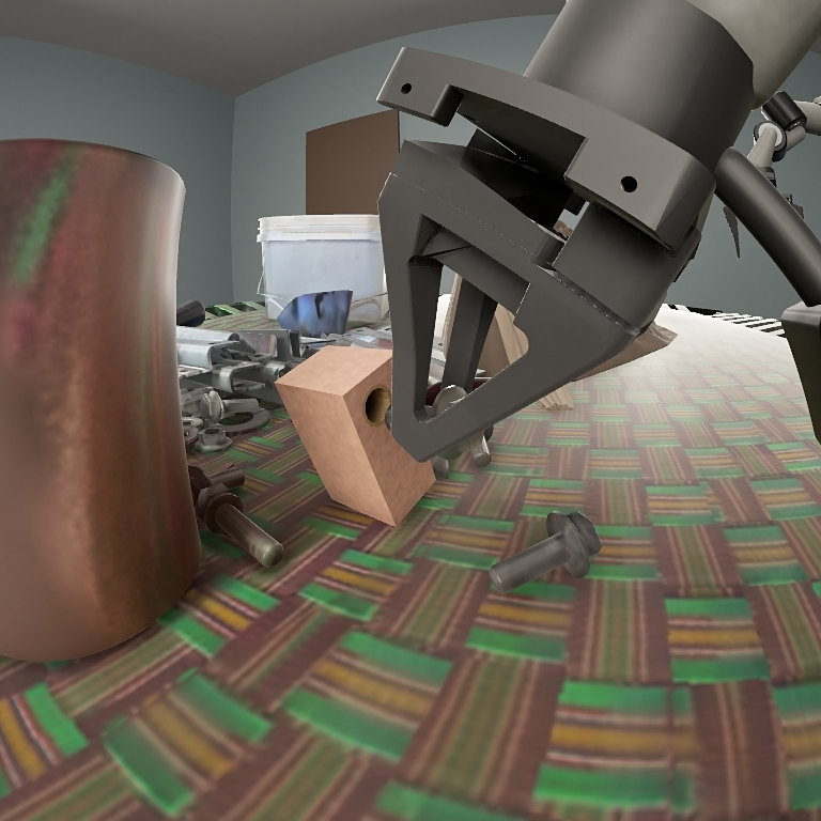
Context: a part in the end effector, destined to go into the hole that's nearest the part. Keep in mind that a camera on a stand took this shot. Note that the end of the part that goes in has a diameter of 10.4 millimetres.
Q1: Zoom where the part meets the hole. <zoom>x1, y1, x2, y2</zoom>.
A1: <zoom>330, 350, 440, 460</zoom>
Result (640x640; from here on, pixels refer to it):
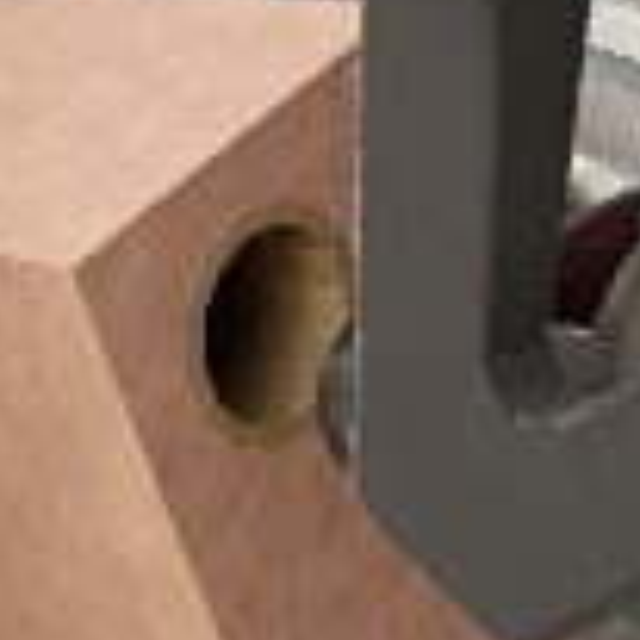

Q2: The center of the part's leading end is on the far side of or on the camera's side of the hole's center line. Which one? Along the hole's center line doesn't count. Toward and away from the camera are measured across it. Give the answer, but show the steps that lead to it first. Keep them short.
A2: Leading end at (356, 392), hole at (277, 326)
Gap along the axis ≈ 1.5 mm
Pushed straight in, it lands at (338, 388)
Its miss has a component of 72.4 px away from the camera
Scale that way ≈ 10.32 px/mm
Offset = 72.4 / 10.32 = 7.0 mm
=> far side

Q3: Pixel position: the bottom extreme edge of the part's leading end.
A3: (344, 472)

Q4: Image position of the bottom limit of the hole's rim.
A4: (255, 430)

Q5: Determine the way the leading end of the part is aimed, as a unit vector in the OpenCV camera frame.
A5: [-0.78, -0.06, 0.63]

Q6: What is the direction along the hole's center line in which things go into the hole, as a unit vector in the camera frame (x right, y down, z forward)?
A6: [-0.78, -0.15, 0.61]
